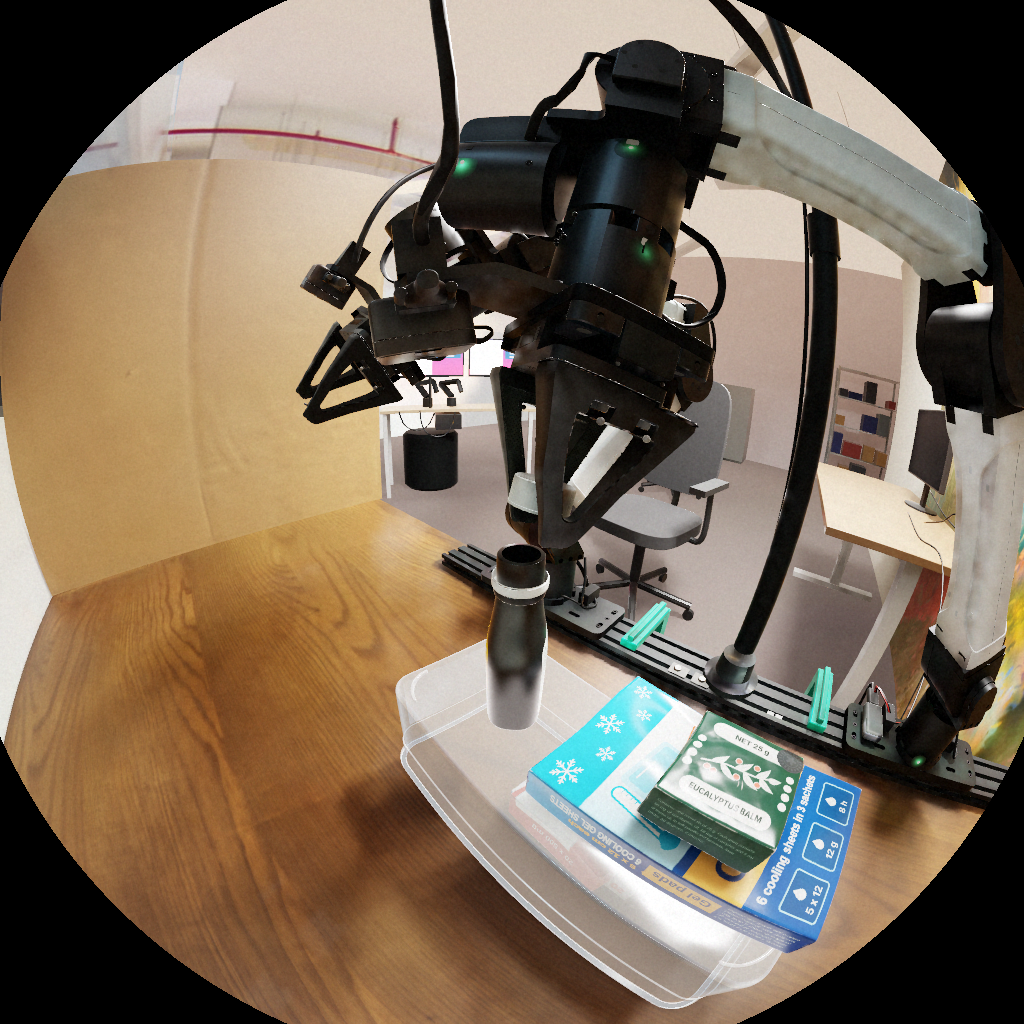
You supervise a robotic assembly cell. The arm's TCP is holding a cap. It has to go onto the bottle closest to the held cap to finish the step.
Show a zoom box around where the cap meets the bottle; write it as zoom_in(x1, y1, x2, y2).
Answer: zoom_in(480, 470, 610, 600)
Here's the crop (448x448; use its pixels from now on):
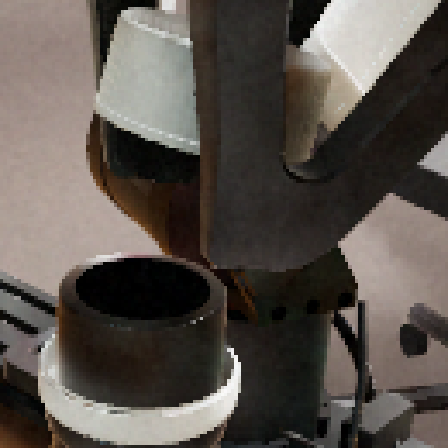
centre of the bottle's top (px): (142, 287)
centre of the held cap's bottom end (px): (202, 132)
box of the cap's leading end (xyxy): [94, 98, 308, 170]
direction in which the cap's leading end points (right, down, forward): [-0.24, 0.94, 0.22]
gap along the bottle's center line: 24.8 mm
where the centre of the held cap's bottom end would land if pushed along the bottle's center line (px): (192, 293)
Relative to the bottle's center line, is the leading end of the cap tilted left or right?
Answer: left
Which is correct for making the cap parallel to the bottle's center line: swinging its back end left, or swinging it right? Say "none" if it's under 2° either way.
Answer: left
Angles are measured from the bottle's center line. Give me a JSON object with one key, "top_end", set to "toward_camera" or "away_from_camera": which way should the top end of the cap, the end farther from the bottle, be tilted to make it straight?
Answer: {"top_end": "toward_camera"}
